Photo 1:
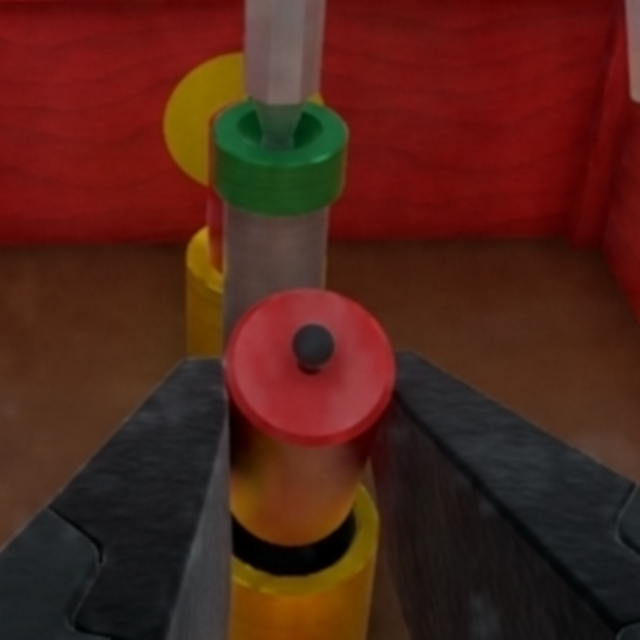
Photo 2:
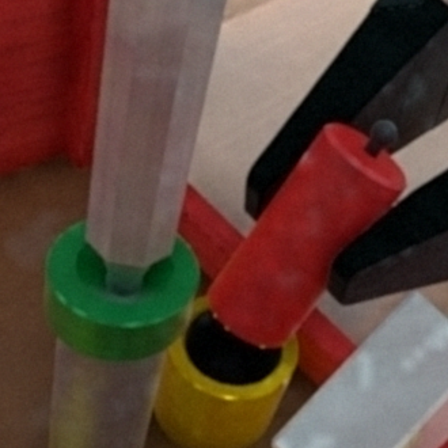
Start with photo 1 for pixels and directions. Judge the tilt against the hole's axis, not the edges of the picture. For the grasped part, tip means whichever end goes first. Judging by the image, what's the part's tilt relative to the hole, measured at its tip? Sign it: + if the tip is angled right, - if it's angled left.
-2°
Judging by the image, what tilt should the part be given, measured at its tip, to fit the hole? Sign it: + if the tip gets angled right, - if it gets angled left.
2°
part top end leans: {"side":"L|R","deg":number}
{"side":"R","deg":2}
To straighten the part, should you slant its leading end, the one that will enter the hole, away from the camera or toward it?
toward
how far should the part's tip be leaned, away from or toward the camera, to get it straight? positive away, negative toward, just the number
-26°
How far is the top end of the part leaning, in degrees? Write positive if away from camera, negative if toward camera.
-26°
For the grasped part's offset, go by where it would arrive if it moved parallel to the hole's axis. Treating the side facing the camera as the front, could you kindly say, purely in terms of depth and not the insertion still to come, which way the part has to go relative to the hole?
Toward the back
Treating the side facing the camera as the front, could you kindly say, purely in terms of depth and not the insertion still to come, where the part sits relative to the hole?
In front of it
